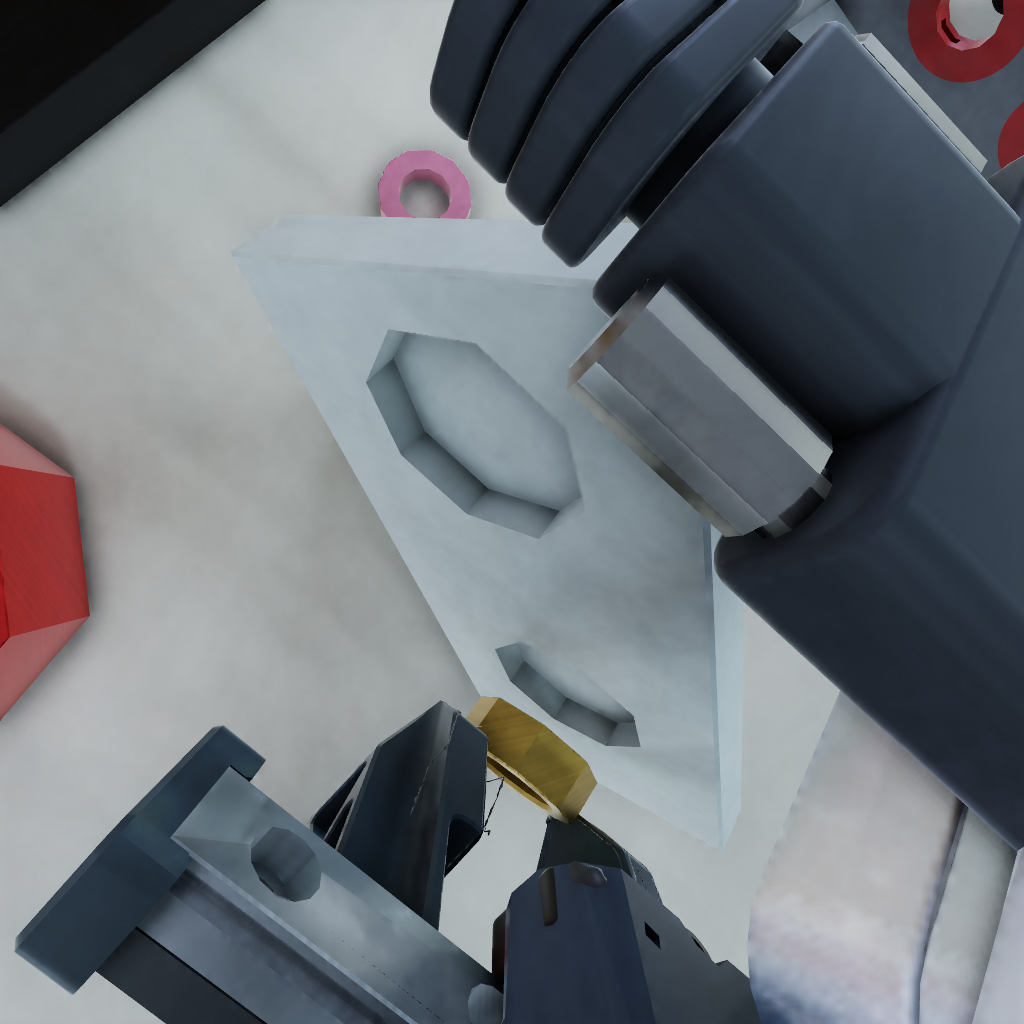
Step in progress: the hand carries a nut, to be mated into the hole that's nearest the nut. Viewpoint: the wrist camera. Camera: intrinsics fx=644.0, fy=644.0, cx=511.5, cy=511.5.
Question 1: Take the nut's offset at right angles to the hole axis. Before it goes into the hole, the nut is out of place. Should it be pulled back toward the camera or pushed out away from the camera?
Pulled back
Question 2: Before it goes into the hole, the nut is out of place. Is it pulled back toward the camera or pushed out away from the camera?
Pushed out
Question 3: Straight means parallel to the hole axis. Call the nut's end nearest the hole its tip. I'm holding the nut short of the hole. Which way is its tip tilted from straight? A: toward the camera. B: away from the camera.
A
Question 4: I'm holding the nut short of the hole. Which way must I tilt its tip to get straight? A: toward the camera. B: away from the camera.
B
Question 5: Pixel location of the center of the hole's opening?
(565, 696)
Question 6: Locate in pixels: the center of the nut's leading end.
(538, 737)
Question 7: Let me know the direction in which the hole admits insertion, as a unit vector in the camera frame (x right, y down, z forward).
[0.55, -0.68, 0.48]
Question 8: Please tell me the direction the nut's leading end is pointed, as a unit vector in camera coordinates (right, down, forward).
[0.58, -0.71, 0.41]
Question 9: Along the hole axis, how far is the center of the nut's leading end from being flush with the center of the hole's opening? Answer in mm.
9.0 mm
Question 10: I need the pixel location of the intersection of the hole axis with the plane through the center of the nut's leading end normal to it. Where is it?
(542, 733)
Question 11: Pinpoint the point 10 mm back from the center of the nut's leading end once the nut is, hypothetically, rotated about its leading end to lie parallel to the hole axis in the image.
(512, 779)
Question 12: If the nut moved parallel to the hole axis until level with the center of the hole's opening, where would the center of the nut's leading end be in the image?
(560, 701)
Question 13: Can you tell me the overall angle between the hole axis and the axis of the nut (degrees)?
5
